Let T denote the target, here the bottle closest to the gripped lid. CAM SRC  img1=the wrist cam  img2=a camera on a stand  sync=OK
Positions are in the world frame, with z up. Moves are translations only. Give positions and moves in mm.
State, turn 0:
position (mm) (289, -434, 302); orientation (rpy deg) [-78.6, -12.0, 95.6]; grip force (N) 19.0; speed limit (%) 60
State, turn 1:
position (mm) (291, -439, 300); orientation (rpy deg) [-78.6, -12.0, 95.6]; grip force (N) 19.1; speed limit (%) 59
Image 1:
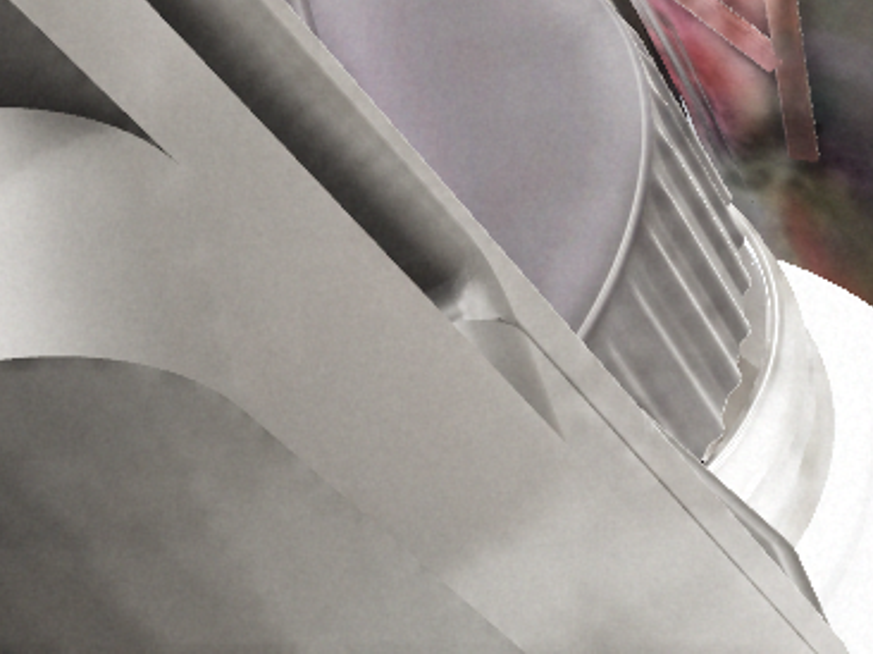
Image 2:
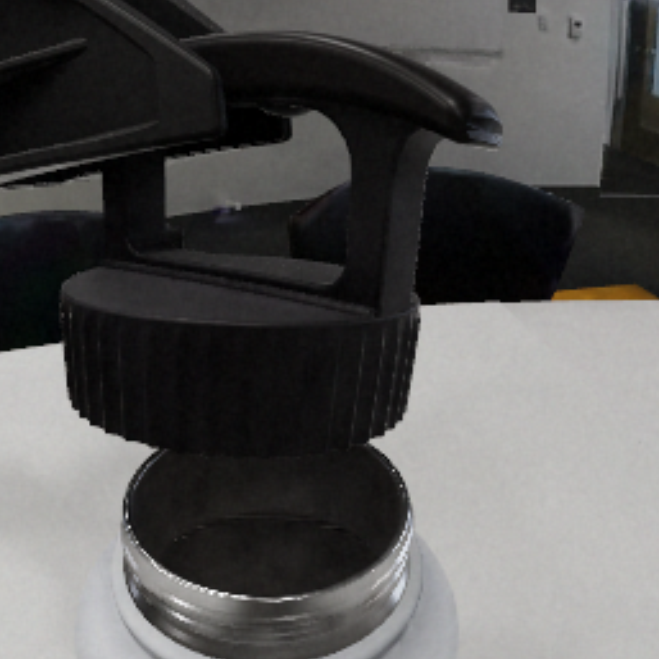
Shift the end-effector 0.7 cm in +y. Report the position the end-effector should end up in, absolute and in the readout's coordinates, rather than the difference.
(291, -432, 300)
